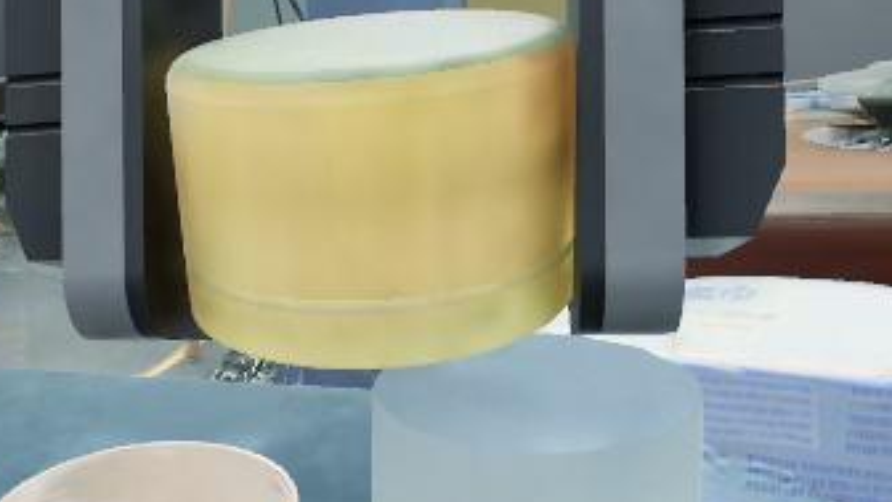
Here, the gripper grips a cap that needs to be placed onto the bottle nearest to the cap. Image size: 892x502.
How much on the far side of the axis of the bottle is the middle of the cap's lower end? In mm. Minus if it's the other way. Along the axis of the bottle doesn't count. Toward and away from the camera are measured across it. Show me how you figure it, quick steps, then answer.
Lower end at (378, 288), bottle at (531, 384)
Gap along the axis ≈ 8.9 mm
Pushed straight on, it lands at (383, 385)
Its miss has a component of 0.5 px to the far side
Scale that way ≈ 4.29 px/mm
Offset = 0.5 / 4.29 = 0.1 mm
Answer: 0.1
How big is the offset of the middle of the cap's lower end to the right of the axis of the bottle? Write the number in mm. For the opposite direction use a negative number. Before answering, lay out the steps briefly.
Lower end at (378, 288), bottle at (531, 384)
Gap along the axis ≈ 8.9 mm
Pushed straight on, it lands at (383, 385)
Its miss has a component of 147.6 px left
Scale that way ≈ 11.75 px/mm
Offset = 147.6 / 11.75 = 12.6 mm
Answer: -12.6
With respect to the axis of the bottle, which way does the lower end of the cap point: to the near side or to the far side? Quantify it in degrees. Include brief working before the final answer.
If it were straight, the cap would be seen about 74° from end-on
It's seen about 68° from end-on
Its back end leans 74 - 68 = 6° to the near side, so its lower end points to the far side
Answer: Far side, 6°
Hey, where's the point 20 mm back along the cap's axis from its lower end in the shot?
(363, 51)
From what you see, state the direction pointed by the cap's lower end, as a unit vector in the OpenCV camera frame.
[0.10, 0.92, 0.37]
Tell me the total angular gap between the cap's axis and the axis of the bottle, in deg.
5°
